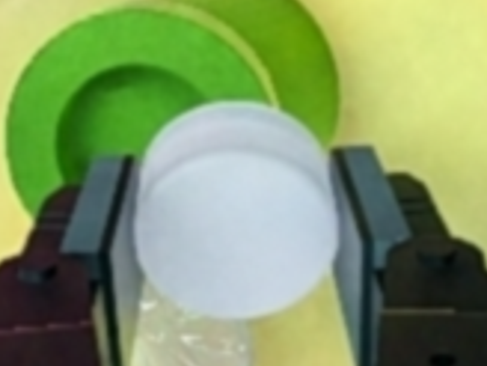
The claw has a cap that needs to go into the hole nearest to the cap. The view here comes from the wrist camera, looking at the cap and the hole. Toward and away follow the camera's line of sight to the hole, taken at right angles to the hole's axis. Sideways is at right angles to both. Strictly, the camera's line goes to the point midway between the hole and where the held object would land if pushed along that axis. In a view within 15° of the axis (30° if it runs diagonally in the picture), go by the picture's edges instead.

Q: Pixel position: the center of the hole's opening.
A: (138, 149)
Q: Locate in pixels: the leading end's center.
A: (234, 185)
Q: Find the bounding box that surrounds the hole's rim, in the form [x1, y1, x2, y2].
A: [55, 63, 224, 230]
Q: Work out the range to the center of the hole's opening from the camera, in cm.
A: 19.2 cm
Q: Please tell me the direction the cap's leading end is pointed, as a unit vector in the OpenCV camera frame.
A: [-0.05, -0.34, 0.94]
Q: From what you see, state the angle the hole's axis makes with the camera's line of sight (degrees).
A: 17 deg
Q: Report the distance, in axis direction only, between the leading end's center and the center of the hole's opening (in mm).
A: 25.3 mm
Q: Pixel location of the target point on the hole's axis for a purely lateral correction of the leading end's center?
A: (115, 185)
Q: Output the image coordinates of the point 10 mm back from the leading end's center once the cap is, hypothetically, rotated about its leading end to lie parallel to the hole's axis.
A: (230, 203)
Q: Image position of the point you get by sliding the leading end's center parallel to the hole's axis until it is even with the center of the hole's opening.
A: (242, 148)
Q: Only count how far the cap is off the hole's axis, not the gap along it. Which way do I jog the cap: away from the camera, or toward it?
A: away
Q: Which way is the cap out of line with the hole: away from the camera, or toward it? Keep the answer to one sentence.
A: It is out of line toward the camera.
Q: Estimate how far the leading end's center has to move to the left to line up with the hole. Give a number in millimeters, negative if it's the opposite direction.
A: 18.4
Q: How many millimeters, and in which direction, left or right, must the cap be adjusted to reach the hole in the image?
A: 18.4 mm, left
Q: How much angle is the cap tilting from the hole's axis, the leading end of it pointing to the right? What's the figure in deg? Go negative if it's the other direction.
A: -10
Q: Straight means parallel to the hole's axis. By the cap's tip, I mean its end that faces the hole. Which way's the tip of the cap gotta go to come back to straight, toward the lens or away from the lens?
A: Away
